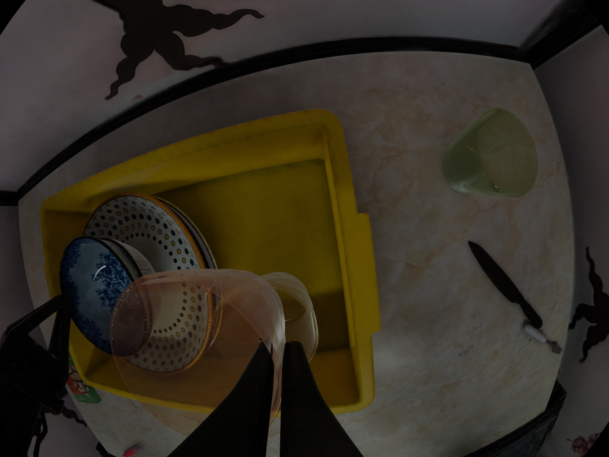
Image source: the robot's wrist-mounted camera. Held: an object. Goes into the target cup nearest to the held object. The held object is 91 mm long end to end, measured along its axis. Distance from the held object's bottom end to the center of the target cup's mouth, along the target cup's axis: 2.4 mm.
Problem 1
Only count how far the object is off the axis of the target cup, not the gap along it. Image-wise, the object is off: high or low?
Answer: High
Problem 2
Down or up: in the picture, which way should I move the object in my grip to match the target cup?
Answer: down
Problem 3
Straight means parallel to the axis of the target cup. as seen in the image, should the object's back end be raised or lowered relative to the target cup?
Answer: it should be lowered.
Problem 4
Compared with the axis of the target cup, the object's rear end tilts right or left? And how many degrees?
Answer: right, 1°
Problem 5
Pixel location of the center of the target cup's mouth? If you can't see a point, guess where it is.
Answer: (262, 335)
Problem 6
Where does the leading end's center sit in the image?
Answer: (241, 311)
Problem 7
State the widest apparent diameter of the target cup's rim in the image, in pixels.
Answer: 105 px
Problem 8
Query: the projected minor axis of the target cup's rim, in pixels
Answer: 88 px
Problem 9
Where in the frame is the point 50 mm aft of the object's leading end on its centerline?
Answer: (216, 337)
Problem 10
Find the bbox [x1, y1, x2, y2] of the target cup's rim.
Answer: [213, 287, 315, 377]
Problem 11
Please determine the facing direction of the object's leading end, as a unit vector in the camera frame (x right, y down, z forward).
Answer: [0.04, 0.02, 1.00]
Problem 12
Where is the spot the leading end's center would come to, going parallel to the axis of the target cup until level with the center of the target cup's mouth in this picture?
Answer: (242, 310)
